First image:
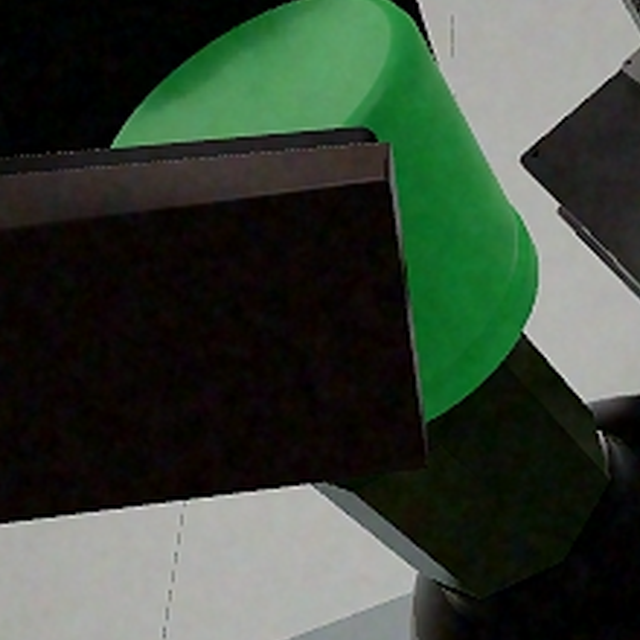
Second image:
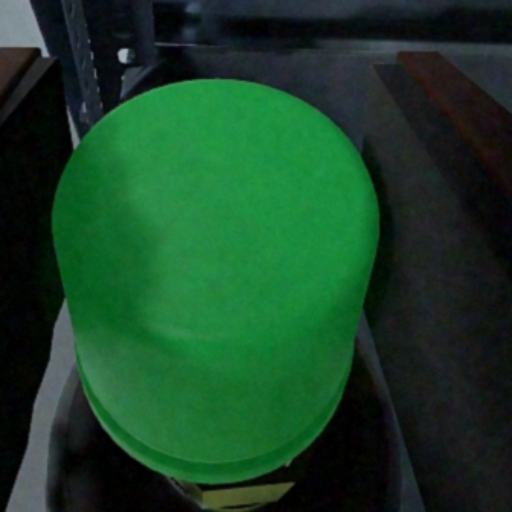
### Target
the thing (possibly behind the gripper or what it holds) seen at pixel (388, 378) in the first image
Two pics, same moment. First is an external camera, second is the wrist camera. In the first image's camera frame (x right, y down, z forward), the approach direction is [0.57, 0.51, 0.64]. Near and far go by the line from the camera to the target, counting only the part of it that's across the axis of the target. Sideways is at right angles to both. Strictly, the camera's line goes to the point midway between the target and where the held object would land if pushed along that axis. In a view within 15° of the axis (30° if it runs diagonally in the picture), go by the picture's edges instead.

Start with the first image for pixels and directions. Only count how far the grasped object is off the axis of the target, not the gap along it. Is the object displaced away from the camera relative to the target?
Yes
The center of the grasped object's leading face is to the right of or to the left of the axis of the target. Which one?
Right
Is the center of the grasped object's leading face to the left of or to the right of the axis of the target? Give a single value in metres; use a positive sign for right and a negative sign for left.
+0.0037
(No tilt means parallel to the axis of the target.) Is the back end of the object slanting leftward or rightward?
It slants rightward.
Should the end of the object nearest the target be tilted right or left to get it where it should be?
right
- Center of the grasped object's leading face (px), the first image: x=386, y=320
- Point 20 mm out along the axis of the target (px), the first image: x=248, y=241
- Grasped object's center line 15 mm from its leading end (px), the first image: x=308, y=198
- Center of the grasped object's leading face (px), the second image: x=214, y=323
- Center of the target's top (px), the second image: x=237, y=360
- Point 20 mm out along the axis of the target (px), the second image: x=247, y=300
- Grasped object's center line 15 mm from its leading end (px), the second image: x=215, y=248
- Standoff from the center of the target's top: 0.0041 m
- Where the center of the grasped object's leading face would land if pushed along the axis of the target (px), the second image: x=213, y=334
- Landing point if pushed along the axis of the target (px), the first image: x=411, y=346
